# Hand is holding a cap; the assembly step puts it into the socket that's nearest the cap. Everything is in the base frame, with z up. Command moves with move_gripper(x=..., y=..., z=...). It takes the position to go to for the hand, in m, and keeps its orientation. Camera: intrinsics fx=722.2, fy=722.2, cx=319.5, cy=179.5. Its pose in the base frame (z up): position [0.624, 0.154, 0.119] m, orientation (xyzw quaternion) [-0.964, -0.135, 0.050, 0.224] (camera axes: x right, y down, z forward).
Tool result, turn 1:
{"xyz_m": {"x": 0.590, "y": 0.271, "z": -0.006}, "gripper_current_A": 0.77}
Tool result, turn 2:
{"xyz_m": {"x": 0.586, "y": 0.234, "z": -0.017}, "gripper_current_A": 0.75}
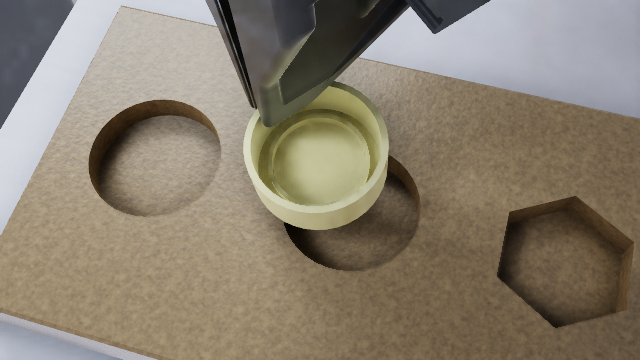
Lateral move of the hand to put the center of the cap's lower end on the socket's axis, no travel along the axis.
move_gripper(x=0.594, y=0.231, z=-0.017)

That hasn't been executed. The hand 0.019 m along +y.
move_gripper(x=0.586, y=0.253, z=-0.017)

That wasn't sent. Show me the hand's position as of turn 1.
{"x": 0.590, "y": 0.271, "z": -0.006}
